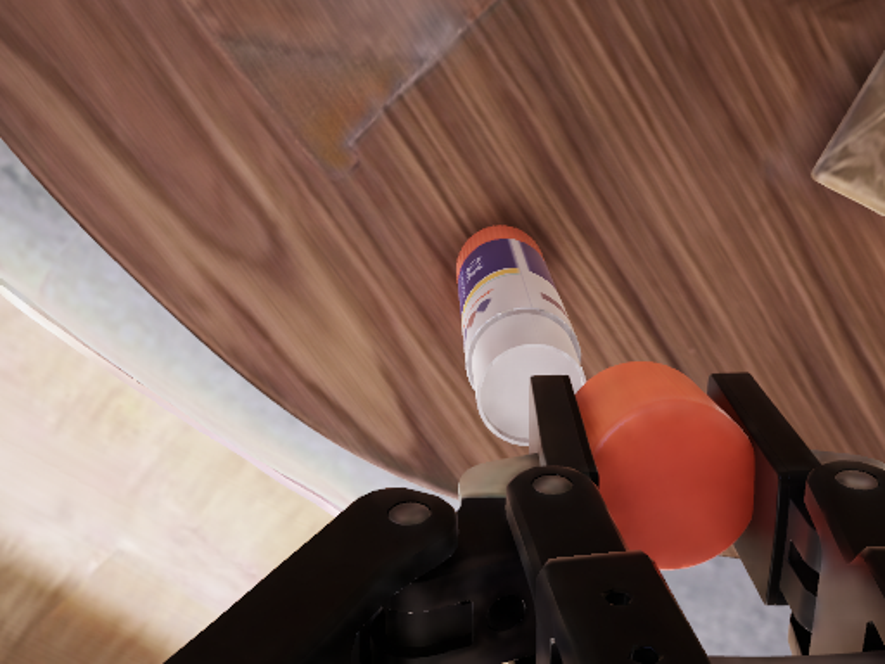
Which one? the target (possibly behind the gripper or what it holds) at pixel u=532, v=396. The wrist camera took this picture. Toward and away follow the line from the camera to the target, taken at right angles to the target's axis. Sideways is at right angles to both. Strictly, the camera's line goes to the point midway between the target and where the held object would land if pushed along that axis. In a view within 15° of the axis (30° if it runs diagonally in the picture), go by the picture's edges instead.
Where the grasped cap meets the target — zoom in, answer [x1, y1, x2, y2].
[350, 170, 820, 640]
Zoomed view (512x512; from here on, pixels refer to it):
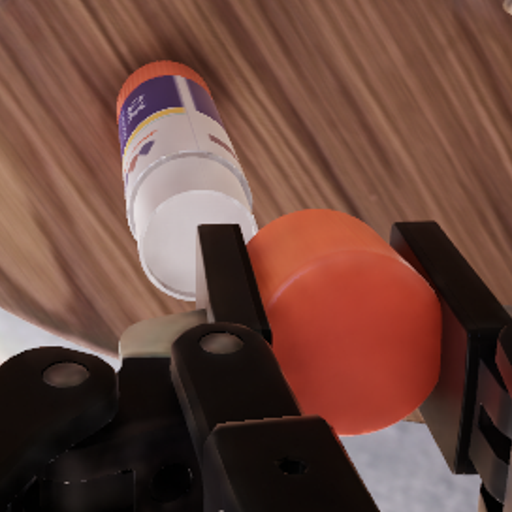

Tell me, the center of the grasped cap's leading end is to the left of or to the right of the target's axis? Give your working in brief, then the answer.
Leading end at (313, 290), target at (199, 246)
Gap along the axis ≈ 37.8 mm
Pushed straight on, it lands at (273, 203)
Its miss has a component of 84.2 px to the right
Scale that way ≈ 5.2 px/mm
Offset = 84.2 / 5.2 = 16.2 mm
So: Right

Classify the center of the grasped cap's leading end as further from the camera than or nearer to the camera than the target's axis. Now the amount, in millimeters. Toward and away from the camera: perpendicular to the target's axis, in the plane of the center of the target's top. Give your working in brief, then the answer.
Leading end at (313, 290), target at (199, 246)
Gap along the axis ≈ 37.8 mm
Pushed straight on, it lands at (273, 203)
Its miss has a component of 17.0 px nearer to the camera
Scale that way ≈ 4.73 px/mm
Offset = 17.0 / 4.73 = 3.6 mm
So: Nearer, 3.6 mm

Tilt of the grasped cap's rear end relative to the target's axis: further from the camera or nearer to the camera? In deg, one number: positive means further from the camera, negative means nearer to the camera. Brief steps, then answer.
If it were straight, the grasped cap would be seen about 29° from end-on
It's seen about 21° from end-on
Its rear end leans 29 - 21 = 8° nearer to the camera, so its leading end points further from the camera
So: -8
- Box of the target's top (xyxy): [138, 189, 260, 301]
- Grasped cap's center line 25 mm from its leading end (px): (351, 346)
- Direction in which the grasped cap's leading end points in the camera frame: [-0.01, -0.19, 0.98]
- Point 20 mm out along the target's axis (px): (211, 292)
